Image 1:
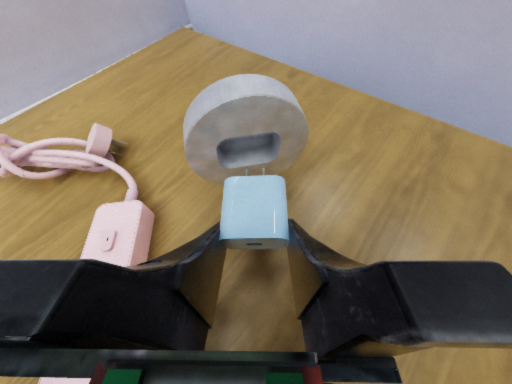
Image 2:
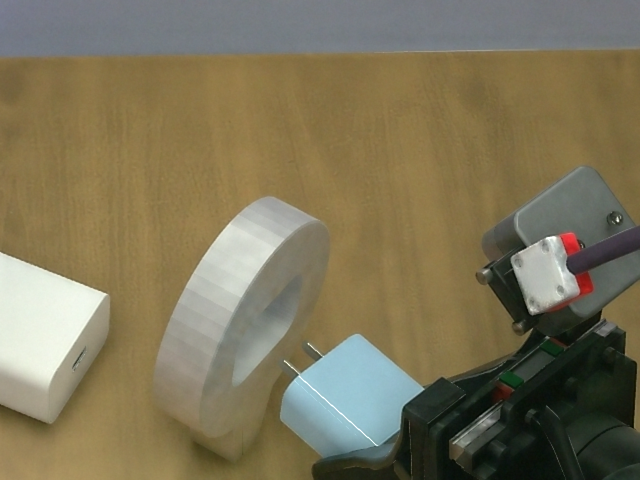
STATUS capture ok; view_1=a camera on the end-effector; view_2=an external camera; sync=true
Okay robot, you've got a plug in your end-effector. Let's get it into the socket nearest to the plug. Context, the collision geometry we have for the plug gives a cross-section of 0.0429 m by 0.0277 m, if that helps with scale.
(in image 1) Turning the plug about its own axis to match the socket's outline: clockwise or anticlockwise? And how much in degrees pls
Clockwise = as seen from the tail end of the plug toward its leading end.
clockwise, 6°
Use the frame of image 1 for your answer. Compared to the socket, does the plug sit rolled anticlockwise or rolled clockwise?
anticlockwise
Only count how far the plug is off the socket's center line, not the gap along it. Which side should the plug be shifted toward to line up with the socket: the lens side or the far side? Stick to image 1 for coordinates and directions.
the lens side
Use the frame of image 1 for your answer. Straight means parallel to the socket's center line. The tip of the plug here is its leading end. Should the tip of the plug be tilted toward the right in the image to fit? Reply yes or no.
no
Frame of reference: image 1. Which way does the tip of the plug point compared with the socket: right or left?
Right
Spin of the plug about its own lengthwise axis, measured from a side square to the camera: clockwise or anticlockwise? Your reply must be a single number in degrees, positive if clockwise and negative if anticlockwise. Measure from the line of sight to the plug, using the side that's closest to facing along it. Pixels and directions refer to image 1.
-5
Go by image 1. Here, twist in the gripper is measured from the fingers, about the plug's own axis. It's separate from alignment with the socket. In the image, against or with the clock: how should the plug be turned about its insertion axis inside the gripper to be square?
with the clock
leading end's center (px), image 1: (255, 167)
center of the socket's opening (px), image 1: (249, 151)
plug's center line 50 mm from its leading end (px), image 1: (254, 231)
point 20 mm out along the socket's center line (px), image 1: (255, 172)
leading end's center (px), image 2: (291, 351)
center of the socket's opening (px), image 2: (267, 330)
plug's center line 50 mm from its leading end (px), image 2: (384, 432)
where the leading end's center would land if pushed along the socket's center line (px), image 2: (268, 339)
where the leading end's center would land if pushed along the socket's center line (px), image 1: (252, 157)
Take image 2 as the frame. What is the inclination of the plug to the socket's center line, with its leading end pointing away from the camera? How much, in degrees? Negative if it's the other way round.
6
